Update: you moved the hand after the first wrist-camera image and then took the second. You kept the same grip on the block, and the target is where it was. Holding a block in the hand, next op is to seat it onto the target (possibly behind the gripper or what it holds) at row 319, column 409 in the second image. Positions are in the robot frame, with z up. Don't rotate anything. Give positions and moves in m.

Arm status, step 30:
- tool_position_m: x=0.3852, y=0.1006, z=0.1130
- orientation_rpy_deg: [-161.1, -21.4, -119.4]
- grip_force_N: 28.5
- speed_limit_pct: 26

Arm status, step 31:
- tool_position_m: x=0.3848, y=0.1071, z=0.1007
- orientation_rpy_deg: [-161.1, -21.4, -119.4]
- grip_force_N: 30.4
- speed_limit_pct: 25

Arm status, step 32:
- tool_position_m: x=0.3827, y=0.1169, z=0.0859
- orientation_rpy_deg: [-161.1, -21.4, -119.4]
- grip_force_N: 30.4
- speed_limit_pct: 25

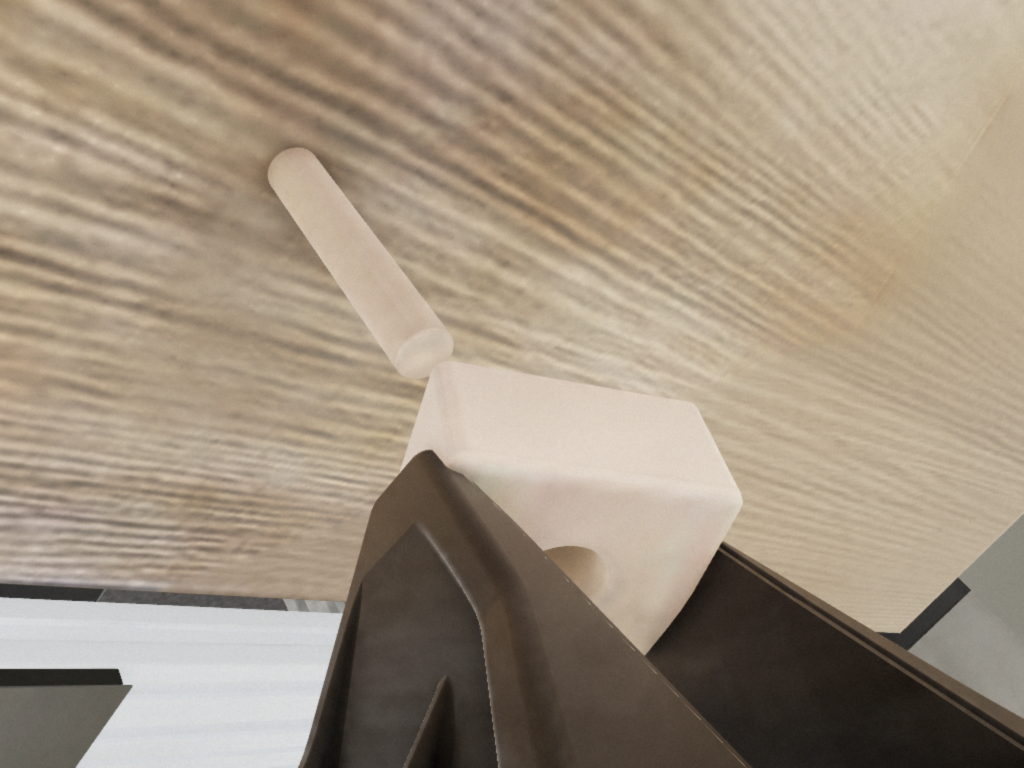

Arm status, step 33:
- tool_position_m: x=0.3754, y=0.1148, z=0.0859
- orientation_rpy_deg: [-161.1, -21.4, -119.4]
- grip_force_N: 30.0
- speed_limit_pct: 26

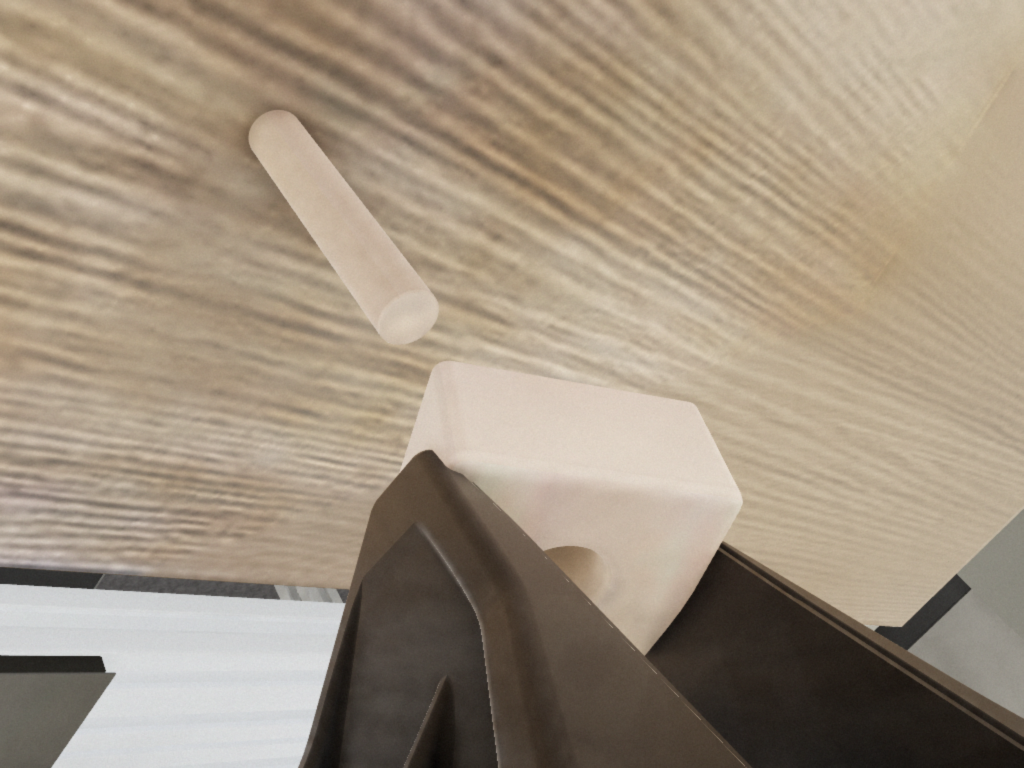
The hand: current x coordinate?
0.3754 m
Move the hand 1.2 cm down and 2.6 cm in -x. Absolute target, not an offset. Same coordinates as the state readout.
x=0.3494, y=0.1148, z=0.0739
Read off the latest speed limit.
26%
